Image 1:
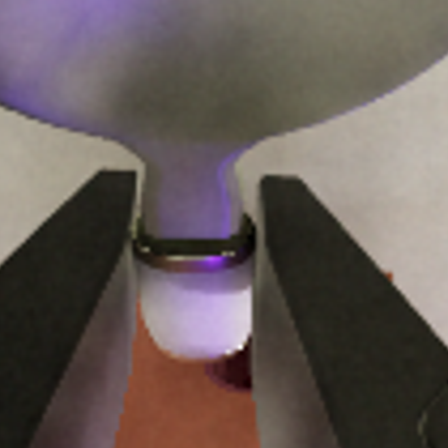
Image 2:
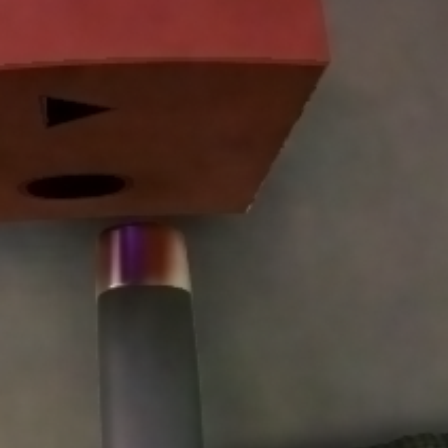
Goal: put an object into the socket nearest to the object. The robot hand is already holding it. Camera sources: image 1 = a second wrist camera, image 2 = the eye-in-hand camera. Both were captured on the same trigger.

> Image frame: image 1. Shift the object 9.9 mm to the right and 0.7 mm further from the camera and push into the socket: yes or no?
No. Swing the object's rear end 19 deg further from the camera, pivoting on its leading end. Then make that move, and push it straight in.
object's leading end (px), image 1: [200, 335]
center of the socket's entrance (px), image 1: [259, 358]
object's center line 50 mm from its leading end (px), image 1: [197, 276]
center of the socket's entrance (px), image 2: [75, 187]
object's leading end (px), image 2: [140, 236]
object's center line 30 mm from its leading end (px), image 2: [150, 402]
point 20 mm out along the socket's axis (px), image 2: [81, 302]
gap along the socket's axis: 9.4 mm
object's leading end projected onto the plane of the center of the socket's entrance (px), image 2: [136, 183]
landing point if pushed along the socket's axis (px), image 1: [201, 360]
